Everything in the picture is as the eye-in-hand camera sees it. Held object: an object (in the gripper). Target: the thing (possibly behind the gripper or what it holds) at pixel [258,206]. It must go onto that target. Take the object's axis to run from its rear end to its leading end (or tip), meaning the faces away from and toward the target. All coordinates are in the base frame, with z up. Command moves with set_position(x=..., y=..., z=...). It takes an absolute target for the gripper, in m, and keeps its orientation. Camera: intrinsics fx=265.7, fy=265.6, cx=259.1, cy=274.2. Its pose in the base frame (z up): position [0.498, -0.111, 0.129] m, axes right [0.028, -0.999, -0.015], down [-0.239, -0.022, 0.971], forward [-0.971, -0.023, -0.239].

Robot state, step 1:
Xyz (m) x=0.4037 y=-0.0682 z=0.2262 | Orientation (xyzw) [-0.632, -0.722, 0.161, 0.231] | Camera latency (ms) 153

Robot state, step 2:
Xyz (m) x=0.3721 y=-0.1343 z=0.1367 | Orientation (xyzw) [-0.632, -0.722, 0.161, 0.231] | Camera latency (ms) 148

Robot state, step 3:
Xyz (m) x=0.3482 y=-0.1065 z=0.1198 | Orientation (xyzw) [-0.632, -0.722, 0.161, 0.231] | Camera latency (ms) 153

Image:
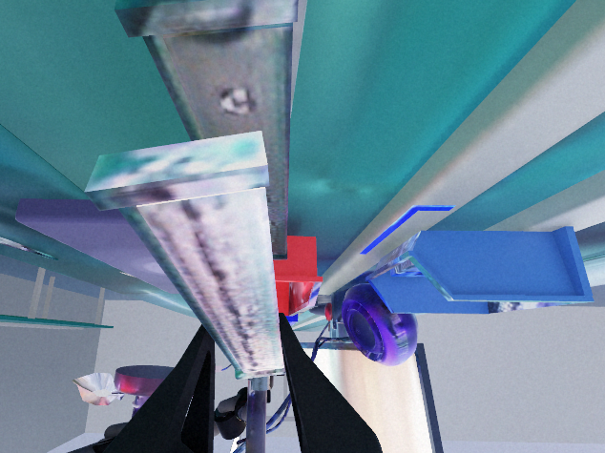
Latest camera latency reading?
153 ms
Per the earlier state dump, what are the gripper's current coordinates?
x=0.3482 y=-0.1065 z=0.1198
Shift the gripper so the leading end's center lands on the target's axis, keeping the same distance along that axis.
set_position(x=0.3572, y=-0.1147, z=0.1198)
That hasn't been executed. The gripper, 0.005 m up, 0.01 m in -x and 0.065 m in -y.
set_position(x=0.3382, y=-0.1715, z=0.1248)
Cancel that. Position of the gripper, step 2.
x=0.3721 y=-0.1343 z=0.1367
